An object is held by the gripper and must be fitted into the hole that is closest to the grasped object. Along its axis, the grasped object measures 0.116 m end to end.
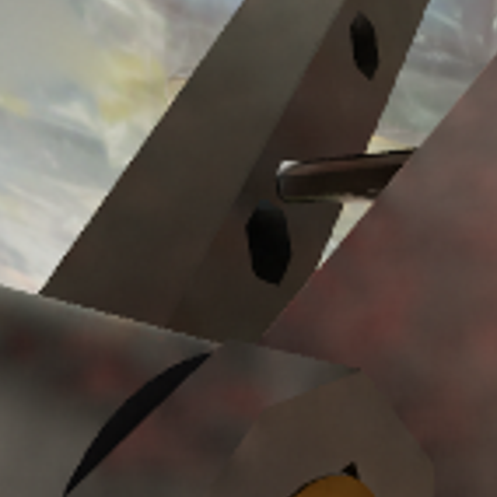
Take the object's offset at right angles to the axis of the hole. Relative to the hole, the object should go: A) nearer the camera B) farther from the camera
A

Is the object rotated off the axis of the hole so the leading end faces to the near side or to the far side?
Far side

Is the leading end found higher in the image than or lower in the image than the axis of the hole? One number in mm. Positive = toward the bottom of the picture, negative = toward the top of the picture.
-7.3

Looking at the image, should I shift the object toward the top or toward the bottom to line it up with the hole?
Shift it toward the bottom of the image.
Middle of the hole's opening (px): (269, 242)
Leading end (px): (285, 182)
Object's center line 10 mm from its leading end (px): (355, 178)
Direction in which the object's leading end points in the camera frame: [-0.83, 0.05, 0.55]
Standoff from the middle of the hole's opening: 1.5 mm
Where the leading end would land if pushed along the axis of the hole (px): (275, 183)
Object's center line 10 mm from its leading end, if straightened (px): (358, 177)
